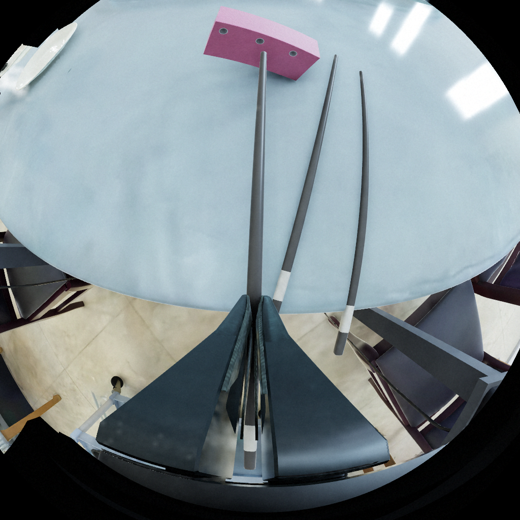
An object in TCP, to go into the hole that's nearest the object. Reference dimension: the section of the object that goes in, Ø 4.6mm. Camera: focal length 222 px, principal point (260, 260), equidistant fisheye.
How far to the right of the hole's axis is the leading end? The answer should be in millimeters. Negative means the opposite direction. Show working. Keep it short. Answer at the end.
Leading end at (263, 52), hole at (259, 41)
Gap along the axis ≈ 19.4 mm
Pushed straight in, it lands at (264, 38)
Its miss has a component of 4.2 px to the right
Scale that way ≈ 1.35 px/mm
Offset = 4.2 / 1.35 = 3.1 mm
Answer: +3.1

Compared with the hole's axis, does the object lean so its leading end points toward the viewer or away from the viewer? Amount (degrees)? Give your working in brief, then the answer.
Leading end at (263, 52)
50 mm back along its center line: (261, 97)
If it were straight, that would be at (261, 101)
The difference has a component of 3.6 px toward the viewer
At about 0.99 px/mm, that's 3.6 / 0.99 = 3.6 mm
Its tail end leans asin(3.6 / 50) = 4° that way, so its leading end points away from the viewer
Answer: 4° away

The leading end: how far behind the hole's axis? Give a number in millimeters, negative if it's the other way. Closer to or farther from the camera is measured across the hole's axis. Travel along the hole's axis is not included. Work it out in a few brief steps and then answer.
Leading end at (263, 52), hole at (259, 41)
Gap along the axis ≈ 19.4 mm
Pushed straight in, it lands at (264, 38)
Its miss has a component of 2.5 px toward the viewer
Scale that way ≈ 0.93 px/mm
Offset = 2.5 / 0.93 = 2.7 mm
Answer: -2.7
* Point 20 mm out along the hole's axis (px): (259, 55)
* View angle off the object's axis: 34°
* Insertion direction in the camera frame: [0.03, -1.00, -0.04]
